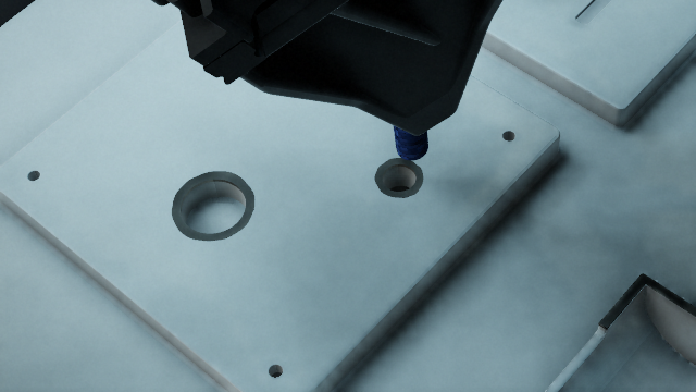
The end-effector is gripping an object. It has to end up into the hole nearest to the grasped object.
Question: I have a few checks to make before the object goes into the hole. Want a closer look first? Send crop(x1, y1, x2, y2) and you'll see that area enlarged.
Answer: crop(360, 110, 470, 220)
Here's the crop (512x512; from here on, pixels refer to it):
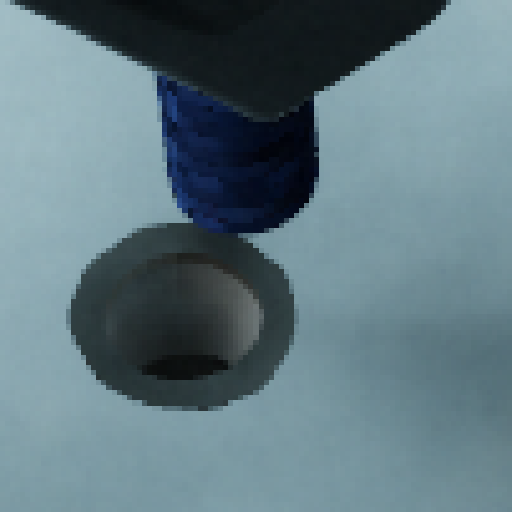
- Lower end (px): (244, 174)
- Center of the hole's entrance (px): (182, 316)
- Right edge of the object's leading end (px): (321, 168)
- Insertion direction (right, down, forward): [0.07, 0.57, 0.82]
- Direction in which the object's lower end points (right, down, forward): [0.11, 0.54, 0.83]
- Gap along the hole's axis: 12.3 mm
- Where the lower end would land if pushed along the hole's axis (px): (249, 306)

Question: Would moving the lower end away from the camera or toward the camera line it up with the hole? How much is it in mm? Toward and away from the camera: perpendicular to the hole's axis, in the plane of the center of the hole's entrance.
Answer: 0.4 mm toward

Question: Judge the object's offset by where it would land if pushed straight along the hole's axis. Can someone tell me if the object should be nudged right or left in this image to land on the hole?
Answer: It should be nudged left.

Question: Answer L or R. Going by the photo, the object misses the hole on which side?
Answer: R
